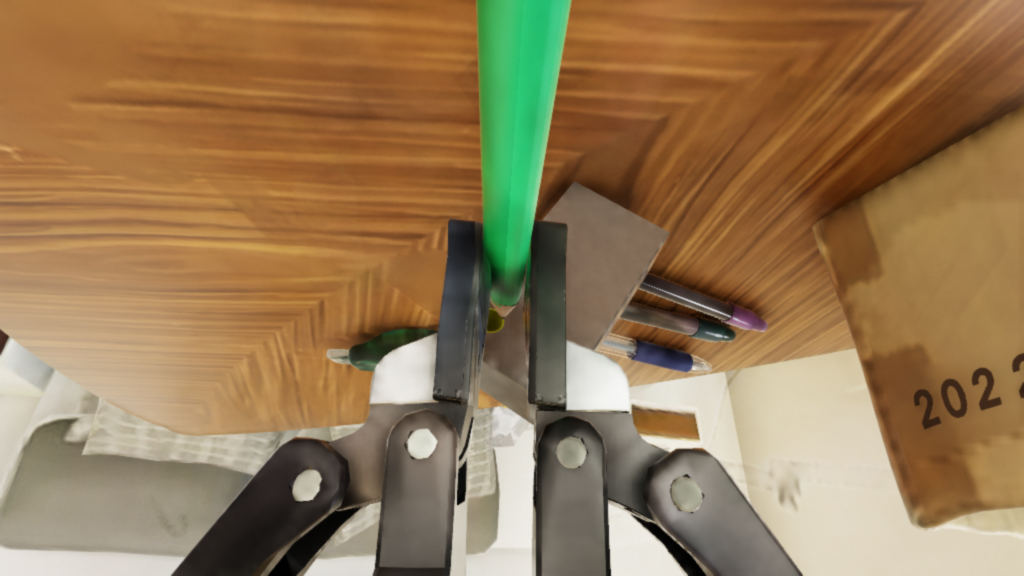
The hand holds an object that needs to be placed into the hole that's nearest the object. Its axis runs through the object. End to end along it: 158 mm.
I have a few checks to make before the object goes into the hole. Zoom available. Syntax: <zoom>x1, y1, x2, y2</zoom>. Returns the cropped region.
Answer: <zoom>460, 260, 560, 360</zoom>
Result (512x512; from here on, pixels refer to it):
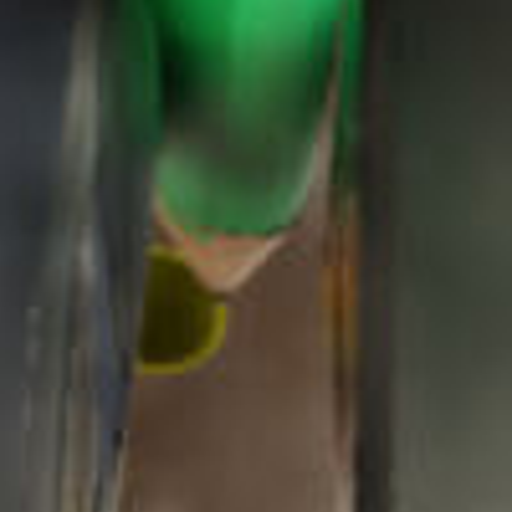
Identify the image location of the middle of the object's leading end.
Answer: [218, 298]
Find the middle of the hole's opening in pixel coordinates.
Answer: [152, 309]
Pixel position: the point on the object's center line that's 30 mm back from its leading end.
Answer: [231, 115]
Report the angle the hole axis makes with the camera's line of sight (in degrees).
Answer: 26.8°
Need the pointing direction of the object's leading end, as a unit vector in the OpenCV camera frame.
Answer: [-0.04, 0.34, 0.94]
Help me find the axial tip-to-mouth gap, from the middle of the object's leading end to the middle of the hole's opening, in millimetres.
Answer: 2.1 mm
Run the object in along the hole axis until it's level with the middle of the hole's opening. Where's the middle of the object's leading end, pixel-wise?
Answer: [216, 315]
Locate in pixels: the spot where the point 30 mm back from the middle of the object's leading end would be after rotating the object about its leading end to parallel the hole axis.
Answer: [249, 8]
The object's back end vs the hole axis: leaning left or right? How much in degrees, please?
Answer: Left, 0.8°
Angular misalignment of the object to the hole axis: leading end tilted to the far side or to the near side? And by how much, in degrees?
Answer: Far side, 10.8°
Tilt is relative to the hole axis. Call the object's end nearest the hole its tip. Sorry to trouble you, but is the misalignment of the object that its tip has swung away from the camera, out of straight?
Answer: Yes
